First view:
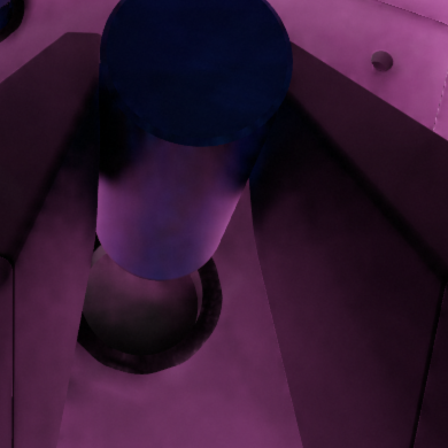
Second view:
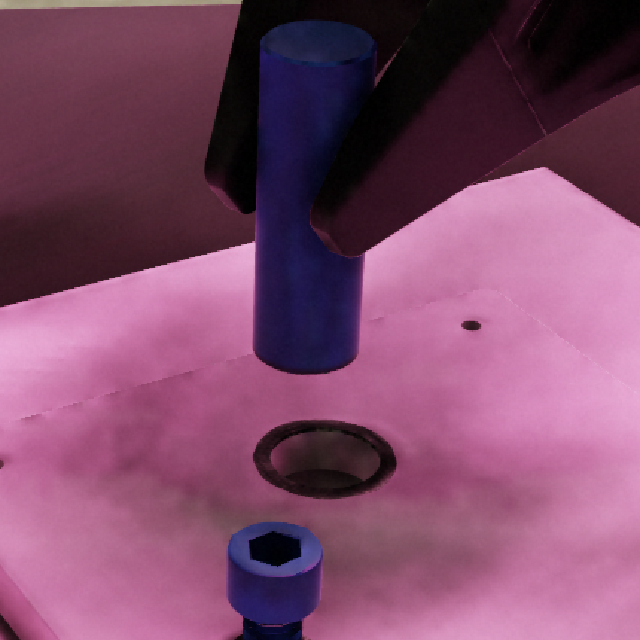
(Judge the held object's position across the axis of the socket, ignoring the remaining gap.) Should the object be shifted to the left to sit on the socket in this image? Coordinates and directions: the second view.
No

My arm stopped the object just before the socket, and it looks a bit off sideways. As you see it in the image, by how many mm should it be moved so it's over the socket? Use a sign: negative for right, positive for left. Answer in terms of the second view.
-3.7 mm

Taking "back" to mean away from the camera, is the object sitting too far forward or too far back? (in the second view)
too far forward

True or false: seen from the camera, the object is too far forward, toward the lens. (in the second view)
True

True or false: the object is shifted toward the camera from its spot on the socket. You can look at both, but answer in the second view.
True
